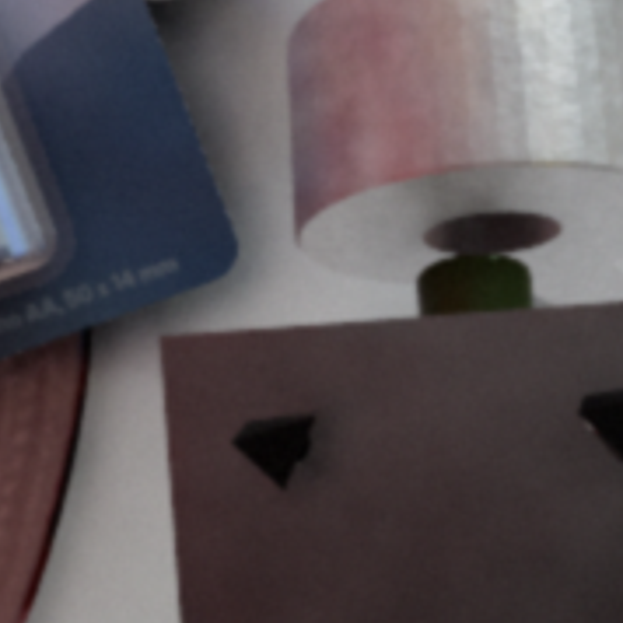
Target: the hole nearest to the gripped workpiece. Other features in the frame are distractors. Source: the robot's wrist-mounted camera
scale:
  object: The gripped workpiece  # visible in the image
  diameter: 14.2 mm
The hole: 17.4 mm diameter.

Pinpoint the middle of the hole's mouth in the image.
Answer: (492, 234)
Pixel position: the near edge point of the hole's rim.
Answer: (491, 212)
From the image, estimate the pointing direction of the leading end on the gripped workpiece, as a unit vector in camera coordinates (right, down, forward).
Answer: [-0.10, -0.93, 0.35]
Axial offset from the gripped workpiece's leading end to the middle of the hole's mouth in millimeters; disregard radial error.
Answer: 3.5 mm
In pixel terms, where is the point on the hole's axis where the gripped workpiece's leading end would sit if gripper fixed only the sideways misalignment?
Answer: (494, 261)
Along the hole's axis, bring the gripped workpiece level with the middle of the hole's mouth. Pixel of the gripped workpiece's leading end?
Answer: (470, 236)
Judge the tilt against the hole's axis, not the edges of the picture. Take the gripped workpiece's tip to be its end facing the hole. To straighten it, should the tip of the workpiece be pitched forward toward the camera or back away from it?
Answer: The tip should be pitched forward toward the camera.
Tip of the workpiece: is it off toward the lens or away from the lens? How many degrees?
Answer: Away from the lens, 6.4°
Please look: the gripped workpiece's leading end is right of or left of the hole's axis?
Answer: Left
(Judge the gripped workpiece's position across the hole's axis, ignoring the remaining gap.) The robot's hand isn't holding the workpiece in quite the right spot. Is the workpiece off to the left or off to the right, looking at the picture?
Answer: It's off to the left.
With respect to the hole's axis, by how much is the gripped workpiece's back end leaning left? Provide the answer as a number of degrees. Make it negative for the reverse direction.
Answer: -0.1
